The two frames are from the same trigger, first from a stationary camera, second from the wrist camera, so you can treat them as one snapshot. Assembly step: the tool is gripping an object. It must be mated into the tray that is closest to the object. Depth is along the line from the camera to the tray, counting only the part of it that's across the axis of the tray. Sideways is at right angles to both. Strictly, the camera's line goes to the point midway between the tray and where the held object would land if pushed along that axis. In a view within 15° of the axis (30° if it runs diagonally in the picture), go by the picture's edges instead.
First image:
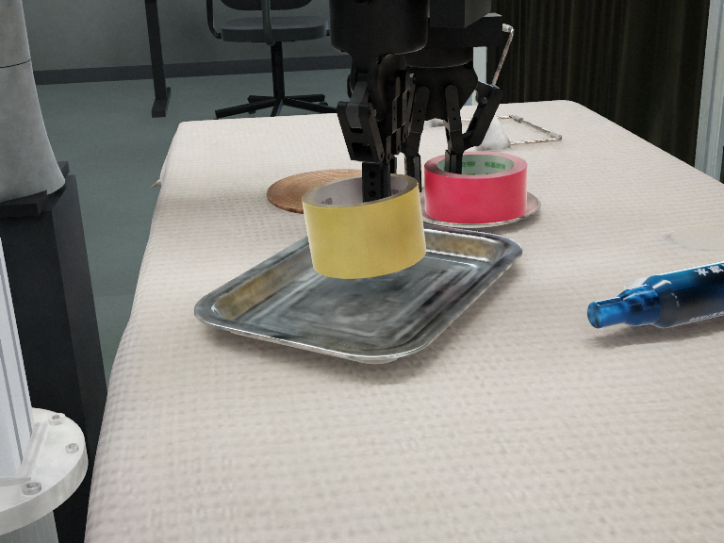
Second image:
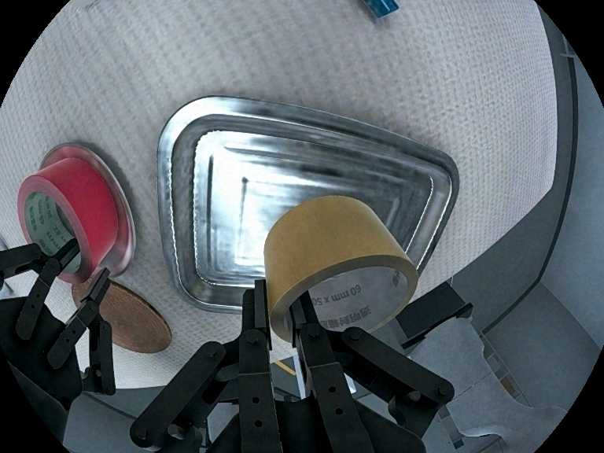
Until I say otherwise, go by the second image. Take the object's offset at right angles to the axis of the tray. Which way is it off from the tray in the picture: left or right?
Left
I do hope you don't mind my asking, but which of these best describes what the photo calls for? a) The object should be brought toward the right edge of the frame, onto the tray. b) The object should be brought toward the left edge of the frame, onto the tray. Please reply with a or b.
a
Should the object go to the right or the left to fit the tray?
It should go to the right.
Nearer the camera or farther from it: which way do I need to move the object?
Farther from it.
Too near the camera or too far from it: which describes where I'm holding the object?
Too near the camera.
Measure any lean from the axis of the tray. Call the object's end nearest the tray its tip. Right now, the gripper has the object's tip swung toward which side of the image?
Right
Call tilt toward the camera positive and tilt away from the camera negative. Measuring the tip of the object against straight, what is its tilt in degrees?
+6°
